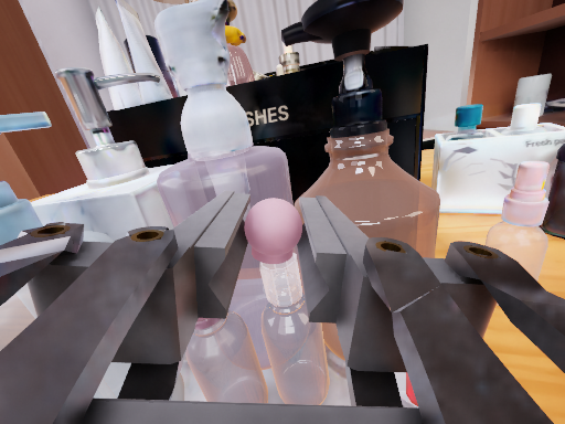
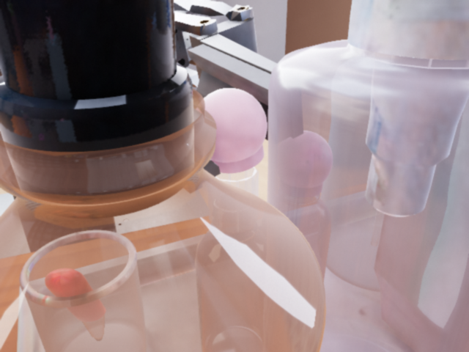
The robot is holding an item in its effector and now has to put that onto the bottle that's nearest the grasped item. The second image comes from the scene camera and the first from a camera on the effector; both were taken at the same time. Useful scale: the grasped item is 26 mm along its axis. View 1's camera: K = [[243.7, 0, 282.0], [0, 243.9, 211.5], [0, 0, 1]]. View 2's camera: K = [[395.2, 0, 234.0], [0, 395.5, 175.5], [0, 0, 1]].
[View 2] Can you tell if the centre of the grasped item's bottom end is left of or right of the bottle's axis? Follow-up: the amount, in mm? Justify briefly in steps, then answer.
Lower end at (237, 158), bottle at (232, 170)
Gap along the axis ≈ 4.3 mm
Pushed straight on, it lands at (237, 169)
Its miss has a component of 5.0 px right
Scale that way ≈ 2.78 px/mm
Offset = 5.0 / 2.78 = 1.8 mm
Final answer: Right, 1.8 mm
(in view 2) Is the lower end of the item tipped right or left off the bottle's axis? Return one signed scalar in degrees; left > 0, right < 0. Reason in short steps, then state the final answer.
Lower end at (237, 158)
20 mm back along its center line: (224, 107)
If it were straight, that would be at (237, 104)
The difference has a component of 12.4 px left
At about 3.02 px/mm, that's 12.4 / 3.02 = 4.1 mm
Its upper end leans asin(4.1 / 20) = 12° that way, so its lower end points right
Final answer: -12
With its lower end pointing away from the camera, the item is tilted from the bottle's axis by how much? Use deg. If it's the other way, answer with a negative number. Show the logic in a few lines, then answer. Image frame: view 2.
If it were straight, the item would be seen about 65° from end-on
It's seen about 60° from end-on
Its upper end leans 65 - 60 = 5° toward the camera, so its lower end points away from the camera
Final answer: 5
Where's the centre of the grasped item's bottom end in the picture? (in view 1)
(272, 251)
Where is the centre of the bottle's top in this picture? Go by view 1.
(278, 259)
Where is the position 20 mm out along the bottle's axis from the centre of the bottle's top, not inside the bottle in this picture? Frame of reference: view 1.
(270, 220)
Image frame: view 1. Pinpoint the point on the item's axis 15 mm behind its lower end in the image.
(273, 222)
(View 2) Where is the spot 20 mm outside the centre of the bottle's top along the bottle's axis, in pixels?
(232, 117)
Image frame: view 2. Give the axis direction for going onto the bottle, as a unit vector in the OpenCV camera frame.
[0.01, 0.89, 0.46]
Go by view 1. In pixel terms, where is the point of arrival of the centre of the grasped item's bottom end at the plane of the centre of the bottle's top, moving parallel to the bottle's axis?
(273, 259)
